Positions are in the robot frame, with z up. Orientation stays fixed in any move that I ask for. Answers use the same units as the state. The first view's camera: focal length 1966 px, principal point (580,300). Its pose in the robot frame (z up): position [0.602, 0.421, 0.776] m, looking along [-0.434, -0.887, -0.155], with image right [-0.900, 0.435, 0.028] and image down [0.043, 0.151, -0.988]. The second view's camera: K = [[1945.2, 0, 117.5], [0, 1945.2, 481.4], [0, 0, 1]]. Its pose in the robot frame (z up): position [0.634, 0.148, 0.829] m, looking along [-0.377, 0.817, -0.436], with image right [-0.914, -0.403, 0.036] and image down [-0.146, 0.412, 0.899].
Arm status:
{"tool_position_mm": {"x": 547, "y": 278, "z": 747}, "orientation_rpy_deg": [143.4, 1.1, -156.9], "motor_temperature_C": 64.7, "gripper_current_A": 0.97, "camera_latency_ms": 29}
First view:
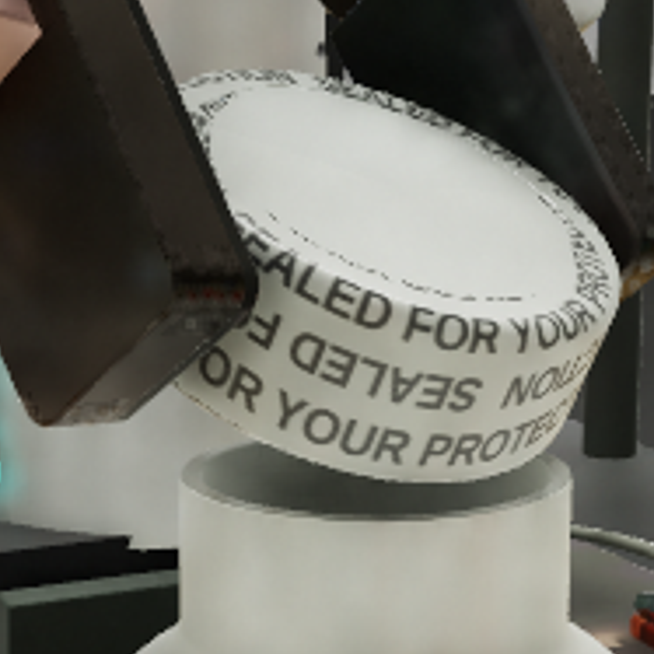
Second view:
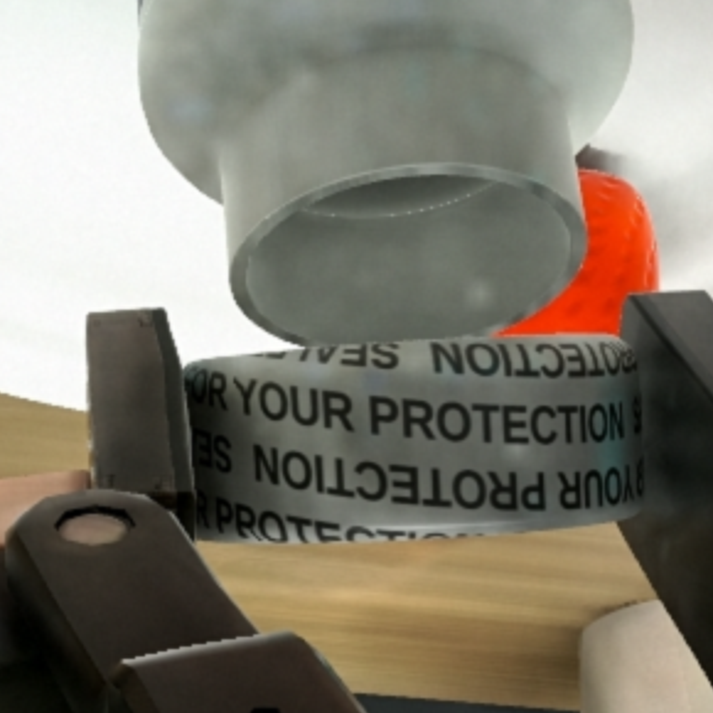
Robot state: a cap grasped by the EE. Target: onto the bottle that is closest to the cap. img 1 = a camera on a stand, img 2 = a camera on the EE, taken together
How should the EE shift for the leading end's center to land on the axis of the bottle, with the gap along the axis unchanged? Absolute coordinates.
{"x": 544, "y": 280, "z": 747}
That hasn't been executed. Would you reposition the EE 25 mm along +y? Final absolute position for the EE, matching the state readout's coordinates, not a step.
{"x": 547, "y": 303, "z": 747}
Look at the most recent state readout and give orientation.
[143.4, 1.1, -156.9]
